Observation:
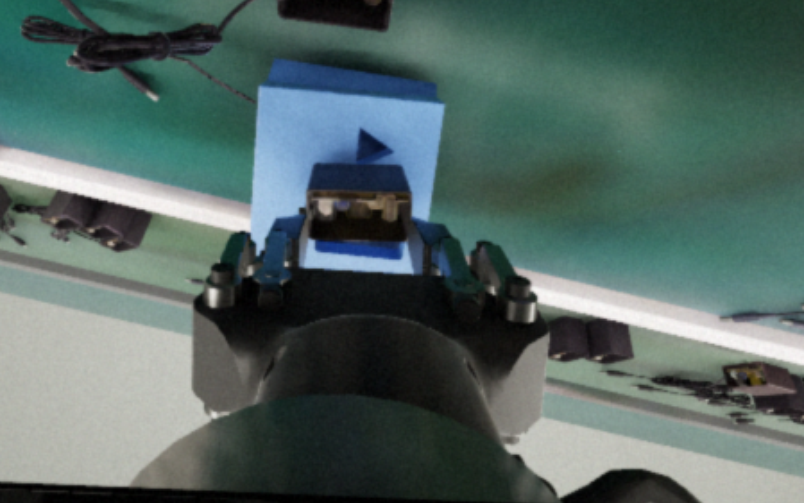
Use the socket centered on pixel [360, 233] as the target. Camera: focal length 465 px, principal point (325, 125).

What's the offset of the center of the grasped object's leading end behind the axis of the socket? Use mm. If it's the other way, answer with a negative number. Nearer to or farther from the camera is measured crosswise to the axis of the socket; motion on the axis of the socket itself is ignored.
-30
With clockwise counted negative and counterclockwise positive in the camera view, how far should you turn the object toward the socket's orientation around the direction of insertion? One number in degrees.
-5°
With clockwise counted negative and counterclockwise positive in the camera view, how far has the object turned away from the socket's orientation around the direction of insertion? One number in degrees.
+5°
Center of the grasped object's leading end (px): (357, 185)
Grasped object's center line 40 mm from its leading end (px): (358, 216)
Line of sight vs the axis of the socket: 24°
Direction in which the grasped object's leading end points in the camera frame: [0.05, -0.23, 0.97]
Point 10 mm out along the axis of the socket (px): (361, 241)
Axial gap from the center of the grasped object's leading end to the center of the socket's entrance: 4 mm
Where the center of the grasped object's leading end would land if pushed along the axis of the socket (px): (357, 183)
